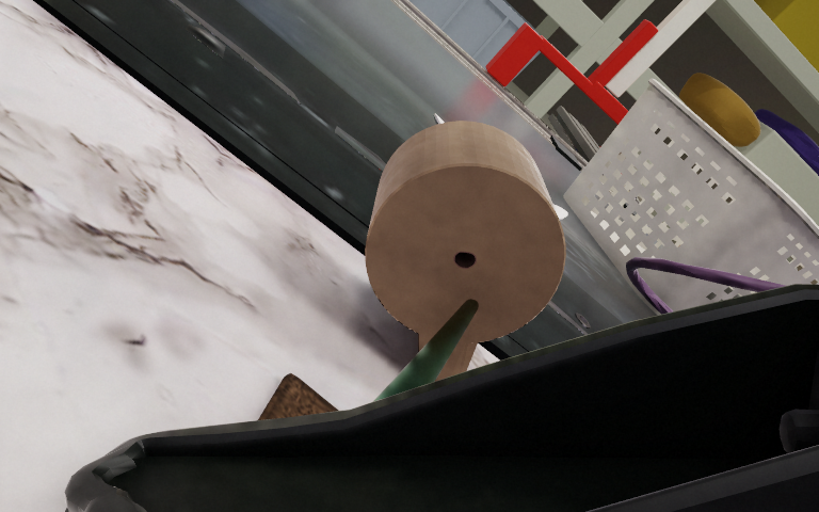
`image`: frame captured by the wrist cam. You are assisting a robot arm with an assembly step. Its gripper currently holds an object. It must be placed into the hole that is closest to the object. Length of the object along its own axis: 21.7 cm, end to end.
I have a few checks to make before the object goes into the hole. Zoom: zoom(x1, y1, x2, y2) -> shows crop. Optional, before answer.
zoom(390, 240, 570, 420)
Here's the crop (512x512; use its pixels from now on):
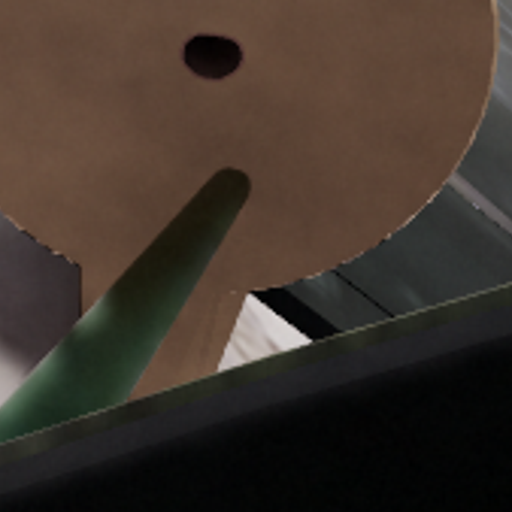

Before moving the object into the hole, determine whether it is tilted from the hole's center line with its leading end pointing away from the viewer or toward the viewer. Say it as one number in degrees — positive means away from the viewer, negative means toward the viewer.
11

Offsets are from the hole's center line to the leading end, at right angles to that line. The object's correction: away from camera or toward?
Toward the camera.

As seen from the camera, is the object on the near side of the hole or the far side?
far

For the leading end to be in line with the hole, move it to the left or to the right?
left

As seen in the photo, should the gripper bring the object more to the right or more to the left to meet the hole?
It should bring it more to the left.

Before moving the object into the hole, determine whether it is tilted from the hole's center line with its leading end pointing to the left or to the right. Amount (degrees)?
15° right

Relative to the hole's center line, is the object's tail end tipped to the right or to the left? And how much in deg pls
15° left
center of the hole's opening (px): (211, 57)
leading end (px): (235, 178)
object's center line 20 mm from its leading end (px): (166, 278)
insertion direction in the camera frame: [0.04, -0.44, 0.90]

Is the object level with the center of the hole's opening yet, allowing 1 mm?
no
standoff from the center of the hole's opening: 15.3 mm
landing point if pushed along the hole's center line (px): (226, 86)
